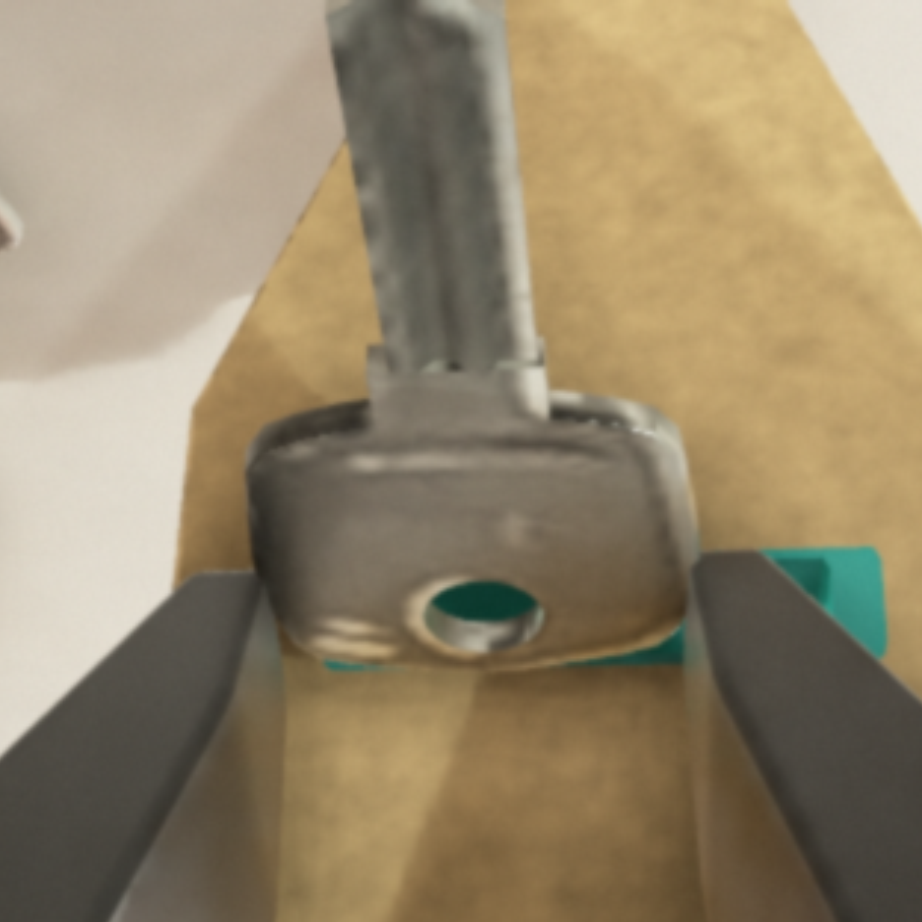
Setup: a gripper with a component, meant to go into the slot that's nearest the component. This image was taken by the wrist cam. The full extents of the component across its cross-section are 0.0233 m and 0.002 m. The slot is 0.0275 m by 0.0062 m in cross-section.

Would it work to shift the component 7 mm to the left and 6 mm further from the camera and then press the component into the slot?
Not yet. That move goes the wrong way. Swing the component's back end 9 degrees nearer to the camera, pivoting on its leading end. Shift the component 7 mm to the right and 6 mm further from the camera. Then slide it straight in.

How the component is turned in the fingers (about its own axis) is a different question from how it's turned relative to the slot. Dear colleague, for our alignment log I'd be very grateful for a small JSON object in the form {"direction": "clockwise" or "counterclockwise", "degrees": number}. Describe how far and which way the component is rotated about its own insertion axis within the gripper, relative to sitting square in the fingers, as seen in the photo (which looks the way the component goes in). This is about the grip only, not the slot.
{"direction": "clockwise", "degrees": 2}

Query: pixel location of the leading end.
(490, 659)

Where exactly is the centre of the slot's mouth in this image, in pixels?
(602, 608)

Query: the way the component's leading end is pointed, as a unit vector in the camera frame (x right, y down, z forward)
[0.05, 0.62, 0.79]

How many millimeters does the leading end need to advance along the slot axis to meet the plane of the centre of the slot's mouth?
7 mm

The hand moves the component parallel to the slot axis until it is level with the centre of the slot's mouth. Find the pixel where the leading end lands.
(500, 711)

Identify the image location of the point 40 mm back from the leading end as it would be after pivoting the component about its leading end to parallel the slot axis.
(405, 221)
